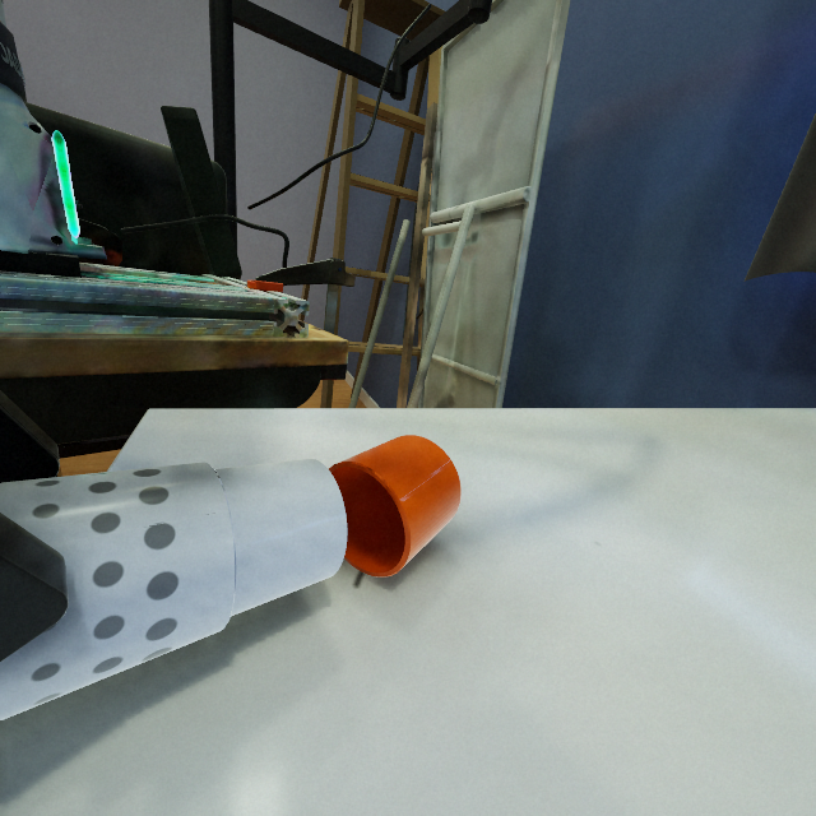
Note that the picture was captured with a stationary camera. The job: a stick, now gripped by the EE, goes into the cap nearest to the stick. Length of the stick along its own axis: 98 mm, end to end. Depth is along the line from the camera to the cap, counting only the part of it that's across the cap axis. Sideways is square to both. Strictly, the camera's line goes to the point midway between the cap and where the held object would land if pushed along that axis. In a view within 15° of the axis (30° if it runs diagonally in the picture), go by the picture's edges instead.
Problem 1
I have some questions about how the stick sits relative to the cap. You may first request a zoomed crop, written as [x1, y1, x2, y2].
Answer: [20, 300, 460, 740]
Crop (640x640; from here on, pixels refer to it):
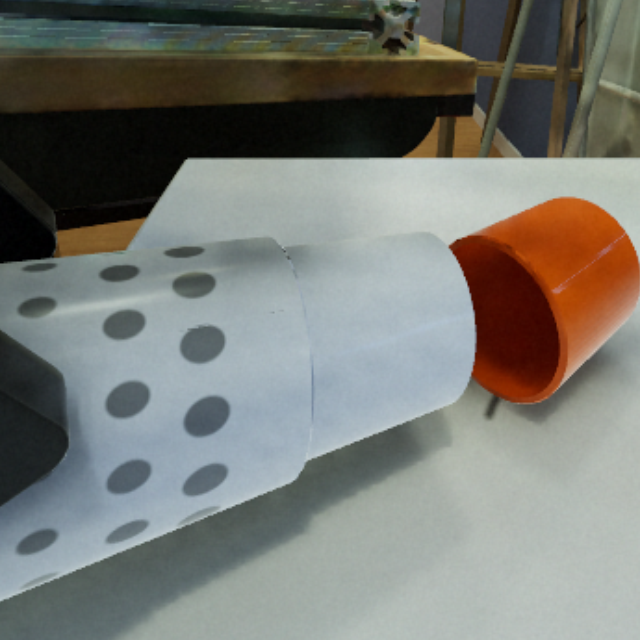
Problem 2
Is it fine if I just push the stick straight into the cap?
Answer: Not yet. Swing the stick's tail end 14.9 degrees down in the image and 3.6 degrees toward the camera, pivoting on its leading end. Shift the stick 5.5 mm down in the image. Then slide it straight in.
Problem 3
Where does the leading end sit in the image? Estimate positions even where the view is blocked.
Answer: [427, 316]
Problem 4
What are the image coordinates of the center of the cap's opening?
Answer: [493, 321]
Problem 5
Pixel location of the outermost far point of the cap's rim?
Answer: [451, 345]
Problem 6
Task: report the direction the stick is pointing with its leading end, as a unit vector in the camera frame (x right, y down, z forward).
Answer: [0.72, -0.01, 0.69]
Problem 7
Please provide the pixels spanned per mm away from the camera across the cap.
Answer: 4.2
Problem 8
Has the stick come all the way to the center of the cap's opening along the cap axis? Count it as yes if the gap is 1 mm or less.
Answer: no
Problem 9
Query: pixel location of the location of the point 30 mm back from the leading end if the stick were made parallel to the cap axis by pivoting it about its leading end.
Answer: [174, 461]
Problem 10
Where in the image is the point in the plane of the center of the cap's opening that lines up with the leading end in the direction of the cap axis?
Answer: [475, 288]
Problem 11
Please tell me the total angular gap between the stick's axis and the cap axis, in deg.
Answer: 15.3 degrees
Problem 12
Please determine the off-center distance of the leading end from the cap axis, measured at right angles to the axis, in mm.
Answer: 5.5 mm
